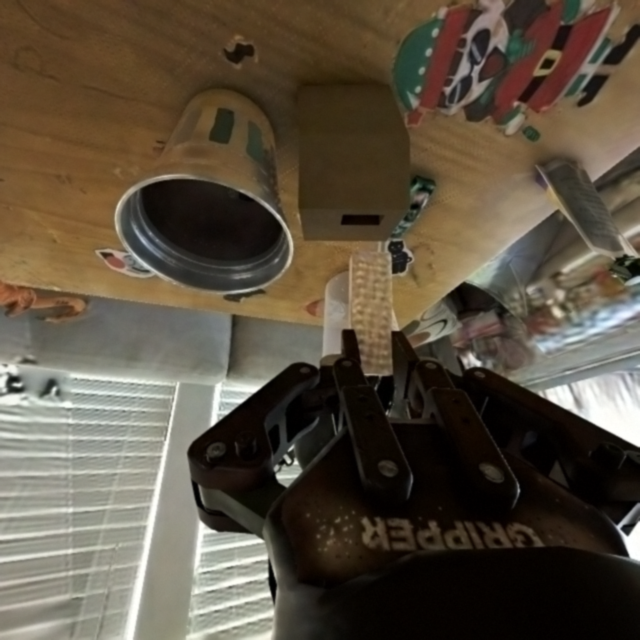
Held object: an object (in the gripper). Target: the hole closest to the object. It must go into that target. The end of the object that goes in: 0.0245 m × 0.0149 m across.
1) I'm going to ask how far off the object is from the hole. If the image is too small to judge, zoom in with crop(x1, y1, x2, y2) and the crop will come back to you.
crop(230, 130, 500, 400)
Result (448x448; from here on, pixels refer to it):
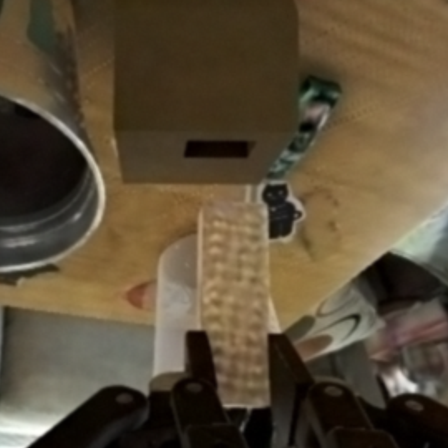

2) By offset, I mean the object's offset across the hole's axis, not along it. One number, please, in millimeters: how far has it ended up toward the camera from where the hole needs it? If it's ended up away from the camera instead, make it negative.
+2.9 mm

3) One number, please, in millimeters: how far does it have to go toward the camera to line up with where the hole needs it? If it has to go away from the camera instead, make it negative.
-2.9 mm

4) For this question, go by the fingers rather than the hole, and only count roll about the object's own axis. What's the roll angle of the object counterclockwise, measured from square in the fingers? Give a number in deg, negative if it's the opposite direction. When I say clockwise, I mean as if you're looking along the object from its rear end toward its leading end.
-1.1

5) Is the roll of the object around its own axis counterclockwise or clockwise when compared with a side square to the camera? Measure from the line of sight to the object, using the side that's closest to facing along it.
Clockwise

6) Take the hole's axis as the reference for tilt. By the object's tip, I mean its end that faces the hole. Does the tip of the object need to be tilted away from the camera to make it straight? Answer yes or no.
no

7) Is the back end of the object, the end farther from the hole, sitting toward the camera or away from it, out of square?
Toward the camera

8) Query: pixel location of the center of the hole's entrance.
[218, 149]

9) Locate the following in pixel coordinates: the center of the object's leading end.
[231, 210]

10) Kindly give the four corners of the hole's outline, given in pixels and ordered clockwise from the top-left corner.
[186, 140], [257, 140], [247, 158], [183, 157]

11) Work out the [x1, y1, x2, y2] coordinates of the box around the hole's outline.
[183, 140, 257, 158]

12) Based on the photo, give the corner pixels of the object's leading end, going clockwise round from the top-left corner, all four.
[202, 200], [268, 203], [258, 219], [197, 216]

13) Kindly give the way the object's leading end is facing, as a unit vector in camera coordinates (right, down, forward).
[0.04, -0.97, 0.22]

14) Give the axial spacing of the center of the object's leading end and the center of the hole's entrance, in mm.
25.4 mm

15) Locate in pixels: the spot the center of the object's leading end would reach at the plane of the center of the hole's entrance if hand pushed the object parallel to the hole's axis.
[231, 146]
